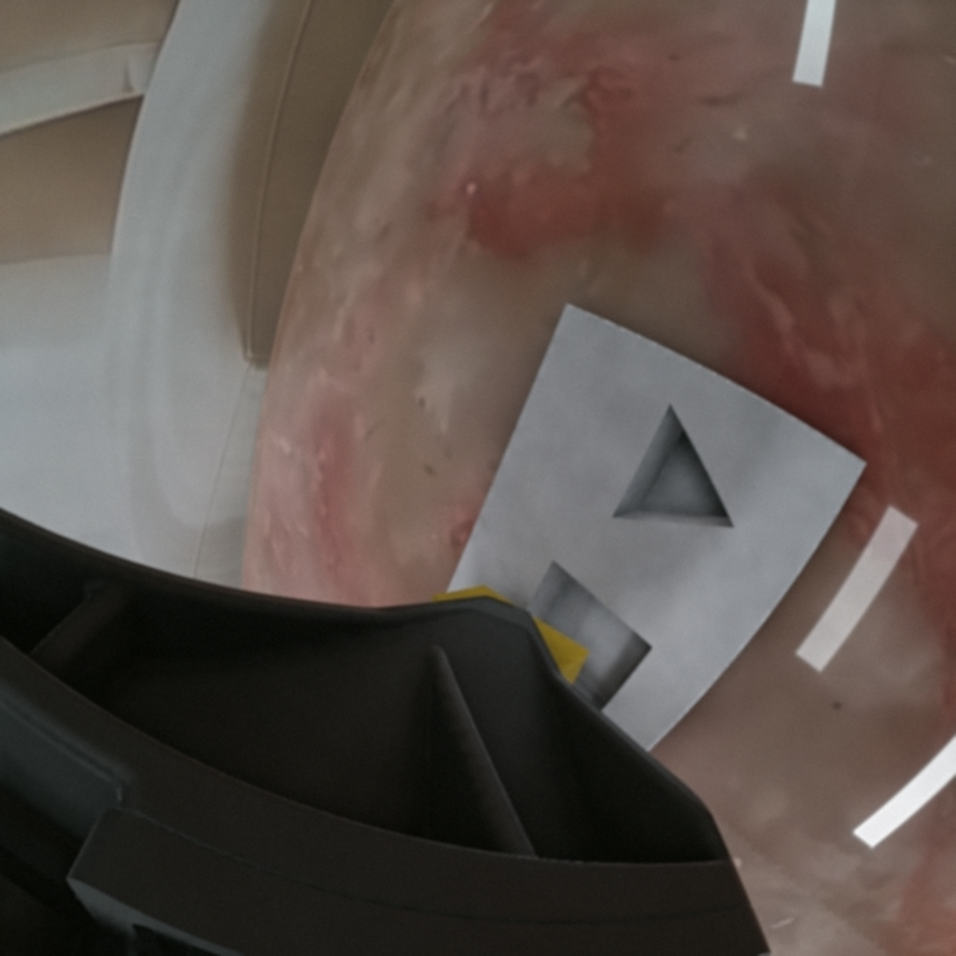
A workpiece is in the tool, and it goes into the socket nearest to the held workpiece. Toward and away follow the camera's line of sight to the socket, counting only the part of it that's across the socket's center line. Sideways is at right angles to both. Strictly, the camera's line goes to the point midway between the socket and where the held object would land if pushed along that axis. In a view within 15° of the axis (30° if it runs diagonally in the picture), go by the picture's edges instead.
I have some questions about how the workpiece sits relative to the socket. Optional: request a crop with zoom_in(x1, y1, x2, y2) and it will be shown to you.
zoom_in(430, 500, 740, 810)
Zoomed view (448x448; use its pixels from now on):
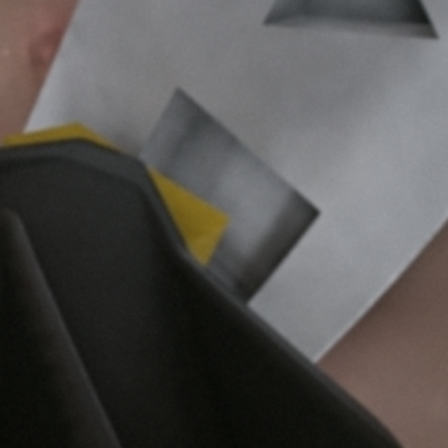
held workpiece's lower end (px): (115, 244)
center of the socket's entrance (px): (201, 215)
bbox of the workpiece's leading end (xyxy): [21, 121, 230, 362]
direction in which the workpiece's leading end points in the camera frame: [0.59, 0.06, 0.80]
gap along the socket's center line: 13.4 mm
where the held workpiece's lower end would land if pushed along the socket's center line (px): (163, 220)
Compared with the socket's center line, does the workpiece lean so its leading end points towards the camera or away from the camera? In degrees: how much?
away, 11°
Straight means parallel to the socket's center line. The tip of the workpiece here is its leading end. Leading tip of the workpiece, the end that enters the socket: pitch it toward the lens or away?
Toward the lens
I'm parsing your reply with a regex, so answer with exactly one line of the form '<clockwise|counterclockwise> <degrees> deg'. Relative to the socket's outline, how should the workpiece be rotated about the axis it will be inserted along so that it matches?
clockwise 10 deg
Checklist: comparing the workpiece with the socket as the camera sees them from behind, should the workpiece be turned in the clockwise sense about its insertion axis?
Yes
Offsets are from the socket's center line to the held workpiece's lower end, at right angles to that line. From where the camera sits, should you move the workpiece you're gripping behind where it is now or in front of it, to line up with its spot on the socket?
In front
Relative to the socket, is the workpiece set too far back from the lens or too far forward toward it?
Too far back from the lens, 8.8 mm.
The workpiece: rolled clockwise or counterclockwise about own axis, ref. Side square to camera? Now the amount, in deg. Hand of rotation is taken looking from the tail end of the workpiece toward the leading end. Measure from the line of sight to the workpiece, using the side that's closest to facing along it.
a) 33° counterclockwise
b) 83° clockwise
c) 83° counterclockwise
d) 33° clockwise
a
